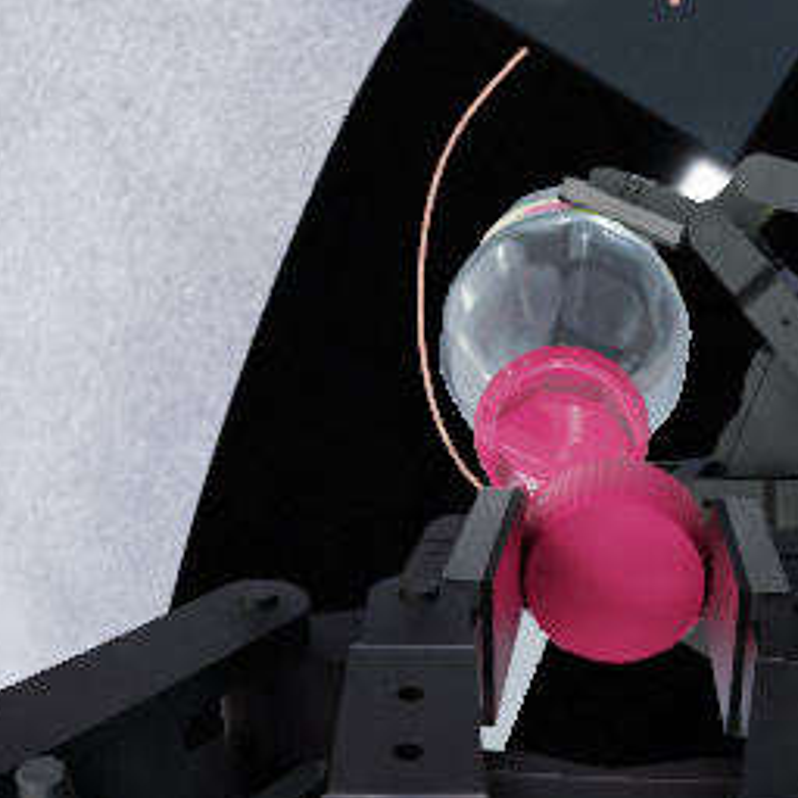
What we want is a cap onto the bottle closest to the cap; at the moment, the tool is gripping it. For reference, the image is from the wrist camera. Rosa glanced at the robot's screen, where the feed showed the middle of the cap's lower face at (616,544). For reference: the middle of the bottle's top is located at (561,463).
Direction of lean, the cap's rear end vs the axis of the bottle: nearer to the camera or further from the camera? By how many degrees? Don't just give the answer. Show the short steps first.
If it were straight, the cap would be seen about 25° from end-on
It's seen about 23° from end-on
Its rear end leans 25 - 23 = 2° nearer to the camera, so its leading end points further from the camera
So: nearer, 2°
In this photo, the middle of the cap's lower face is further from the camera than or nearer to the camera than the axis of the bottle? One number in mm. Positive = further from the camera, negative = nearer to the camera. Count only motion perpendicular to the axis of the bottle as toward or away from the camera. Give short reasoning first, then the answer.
Leading end at (616,544), bottle at (561,463)
Gap along the axis ≈ 3.9 mm
Pushed straight on, it lands at (615,534)
Its miss has a component of 74.7 px further from the camera
Scale that way ≈ 5.53 px/mm
Offset = 74.7 / 5.53 = 13.5 mm
So: 13.5
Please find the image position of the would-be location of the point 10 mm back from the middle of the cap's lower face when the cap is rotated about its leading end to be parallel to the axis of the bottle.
(620,570)
